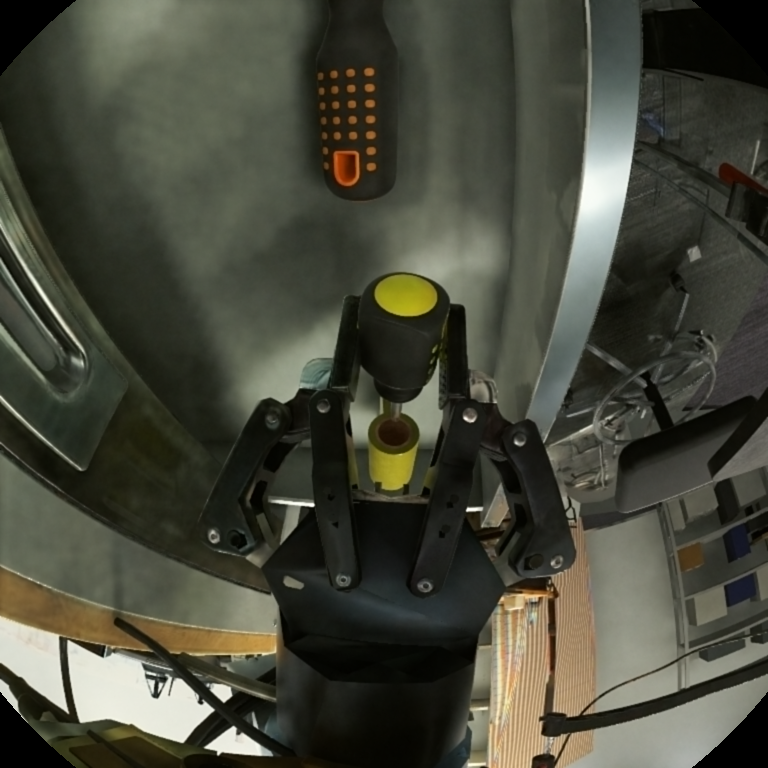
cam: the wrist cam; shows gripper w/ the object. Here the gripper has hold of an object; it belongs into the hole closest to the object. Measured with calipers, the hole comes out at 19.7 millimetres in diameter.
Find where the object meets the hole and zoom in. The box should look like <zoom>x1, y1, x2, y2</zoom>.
<zoom>320, 310, 470, 460</zoom>
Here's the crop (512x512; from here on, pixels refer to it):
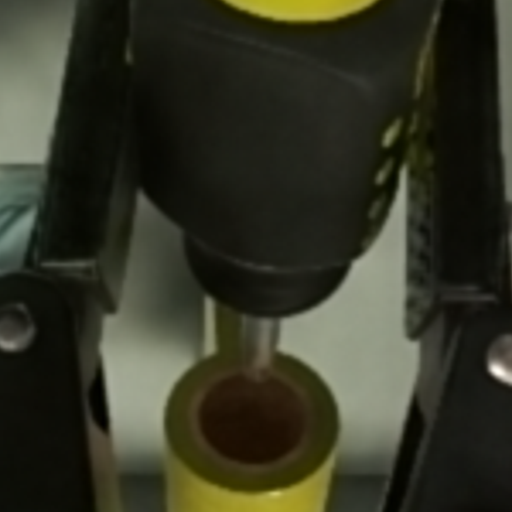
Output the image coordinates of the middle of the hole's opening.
(252, 417)
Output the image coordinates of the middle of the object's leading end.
(256, 378)
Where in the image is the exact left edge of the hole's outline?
(198, 412)
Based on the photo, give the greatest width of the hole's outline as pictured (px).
108 px
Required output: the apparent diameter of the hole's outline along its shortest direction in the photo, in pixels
91 px
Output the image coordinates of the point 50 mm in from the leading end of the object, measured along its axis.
(270, 216)
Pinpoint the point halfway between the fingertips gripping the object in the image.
(288, 1)
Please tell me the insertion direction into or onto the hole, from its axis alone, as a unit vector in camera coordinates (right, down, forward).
[-0.02, 0.65, 0.76]
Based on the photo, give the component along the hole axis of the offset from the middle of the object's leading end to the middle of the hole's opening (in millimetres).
13.2 mm
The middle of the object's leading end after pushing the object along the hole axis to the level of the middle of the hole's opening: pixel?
(252, 419)
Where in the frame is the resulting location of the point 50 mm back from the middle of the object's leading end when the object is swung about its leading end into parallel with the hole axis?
(272, 175)
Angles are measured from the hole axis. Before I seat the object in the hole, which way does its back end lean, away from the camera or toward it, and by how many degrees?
Toward the camera, by 8 degrees.
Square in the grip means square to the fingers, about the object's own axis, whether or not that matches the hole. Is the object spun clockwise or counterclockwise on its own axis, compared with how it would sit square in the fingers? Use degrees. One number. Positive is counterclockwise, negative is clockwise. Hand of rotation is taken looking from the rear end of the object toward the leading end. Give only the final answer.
-5
